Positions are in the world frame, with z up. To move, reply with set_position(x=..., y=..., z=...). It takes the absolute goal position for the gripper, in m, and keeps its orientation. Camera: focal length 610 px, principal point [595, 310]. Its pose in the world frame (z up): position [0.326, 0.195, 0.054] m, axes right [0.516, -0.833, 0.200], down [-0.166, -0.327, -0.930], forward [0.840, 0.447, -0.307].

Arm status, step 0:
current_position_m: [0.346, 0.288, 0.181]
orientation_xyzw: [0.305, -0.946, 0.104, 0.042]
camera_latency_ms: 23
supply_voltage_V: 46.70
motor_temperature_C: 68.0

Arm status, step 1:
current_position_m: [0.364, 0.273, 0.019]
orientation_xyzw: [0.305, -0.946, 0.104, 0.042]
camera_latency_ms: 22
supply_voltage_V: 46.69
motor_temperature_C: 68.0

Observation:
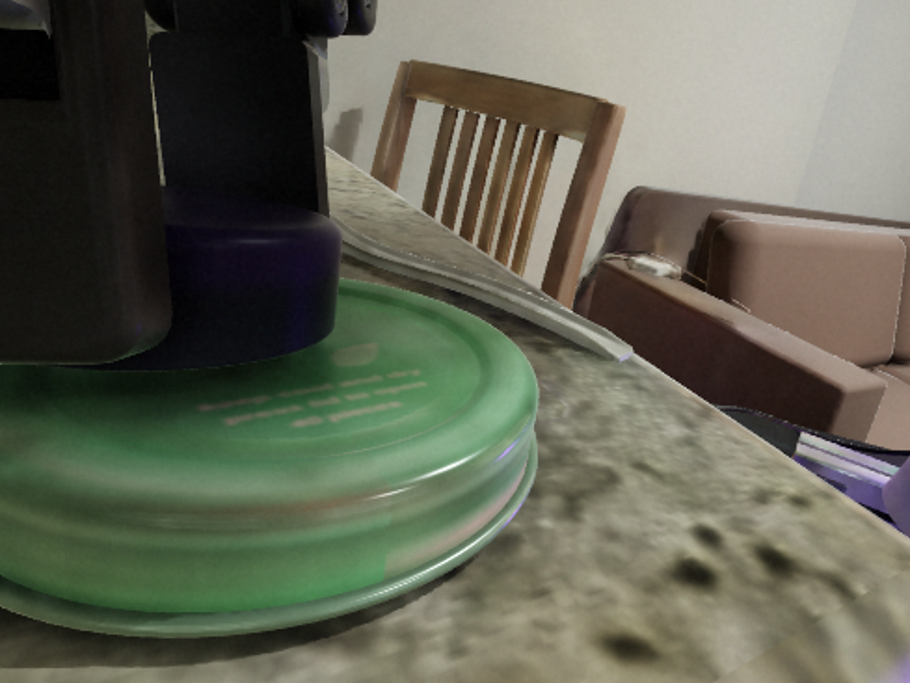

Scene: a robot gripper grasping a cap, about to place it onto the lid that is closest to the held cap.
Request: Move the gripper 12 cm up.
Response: set_position(x=0.364, y=0.273, z=0.139)

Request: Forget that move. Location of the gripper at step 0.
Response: [0.346, 0.288, 0.181]
